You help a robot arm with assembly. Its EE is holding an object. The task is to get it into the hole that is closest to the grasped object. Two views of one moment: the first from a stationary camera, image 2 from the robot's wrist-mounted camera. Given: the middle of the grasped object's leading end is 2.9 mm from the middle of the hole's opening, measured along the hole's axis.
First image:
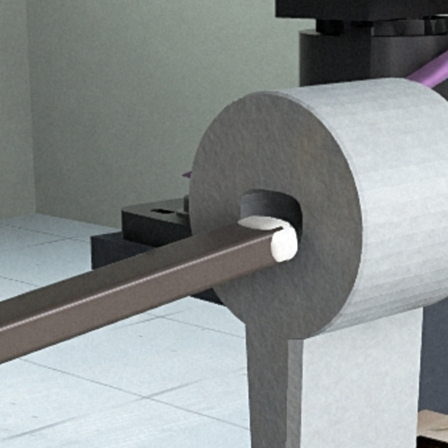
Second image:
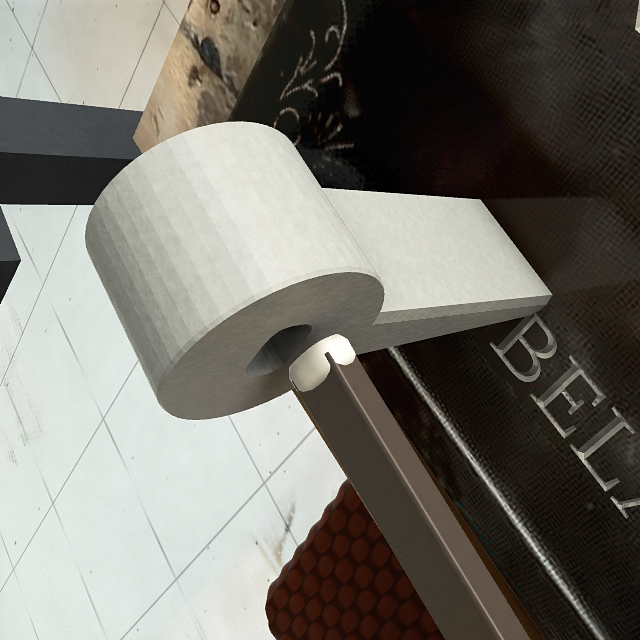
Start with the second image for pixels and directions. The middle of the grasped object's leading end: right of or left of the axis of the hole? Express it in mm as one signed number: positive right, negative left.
3.9
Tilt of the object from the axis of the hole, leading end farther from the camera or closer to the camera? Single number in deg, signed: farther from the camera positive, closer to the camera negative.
-11
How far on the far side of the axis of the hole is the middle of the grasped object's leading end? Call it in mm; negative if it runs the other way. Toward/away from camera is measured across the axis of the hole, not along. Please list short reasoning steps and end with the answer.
The second image: leading end at (311, 349), hole at (277, 351)
The first image: leading end at (278, 234), hole at (270, 218)
Let g be the gap along the axis, d the offset away from the second image's camera, and s the offset to the right in the second image
s ≈ 3.9 mm
In the second image it looks 1.8 mm out along the axis: 0.93 g + 0.38 d - 0.01 s = 1.8
In the first image it looks 2.2 mm across the axis (down is positive): 0.51 d + 0.86 s = 2.2
Solving: g = 2.9 mm, d = -2.3 mm
So: -2.3
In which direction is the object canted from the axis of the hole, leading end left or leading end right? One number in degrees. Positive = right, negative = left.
-1
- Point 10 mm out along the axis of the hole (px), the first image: (213, 229)
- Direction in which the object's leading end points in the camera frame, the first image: [0.77, -0.31, 0.55]
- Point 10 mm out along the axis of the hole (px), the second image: (314, 416)
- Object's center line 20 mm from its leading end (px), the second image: (397, 490)
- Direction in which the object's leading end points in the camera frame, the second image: [-0.51, -0.84, 0.20]
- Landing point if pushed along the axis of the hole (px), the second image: (300, 330)
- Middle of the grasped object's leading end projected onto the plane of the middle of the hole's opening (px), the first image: (295, 231)
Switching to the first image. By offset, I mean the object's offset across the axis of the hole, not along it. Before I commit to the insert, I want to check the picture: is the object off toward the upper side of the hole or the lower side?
It's off toward the lower side in the picture.
